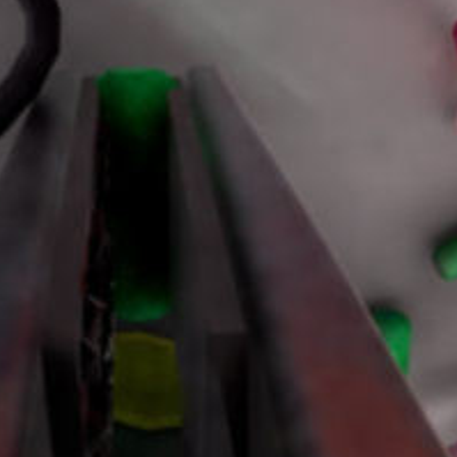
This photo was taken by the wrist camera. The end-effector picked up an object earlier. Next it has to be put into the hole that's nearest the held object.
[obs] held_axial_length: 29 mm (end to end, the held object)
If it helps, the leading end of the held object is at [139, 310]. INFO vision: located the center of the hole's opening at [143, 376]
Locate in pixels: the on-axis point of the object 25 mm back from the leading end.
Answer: [134, 102]
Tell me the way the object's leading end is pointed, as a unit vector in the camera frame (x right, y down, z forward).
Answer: [0.03, 0.98, 0.17]
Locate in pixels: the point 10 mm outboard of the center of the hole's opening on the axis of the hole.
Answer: [155, 306]
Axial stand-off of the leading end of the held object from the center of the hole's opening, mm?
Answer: 7.8 mm
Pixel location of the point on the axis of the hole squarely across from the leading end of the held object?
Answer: [152, 322]
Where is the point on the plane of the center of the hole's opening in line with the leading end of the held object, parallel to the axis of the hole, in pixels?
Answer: [130, 364]
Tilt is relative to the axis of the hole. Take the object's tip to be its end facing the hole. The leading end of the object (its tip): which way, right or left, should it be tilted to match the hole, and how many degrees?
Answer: Left, 10°
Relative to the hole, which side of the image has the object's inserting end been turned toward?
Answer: Right
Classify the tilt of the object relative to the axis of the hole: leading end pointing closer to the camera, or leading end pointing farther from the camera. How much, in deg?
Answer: closer, 6°
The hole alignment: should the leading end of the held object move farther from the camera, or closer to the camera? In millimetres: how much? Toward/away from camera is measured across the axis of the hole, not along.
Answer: closer, 2.2 mm
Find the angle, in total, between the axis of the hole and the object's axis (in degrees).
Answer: 11°
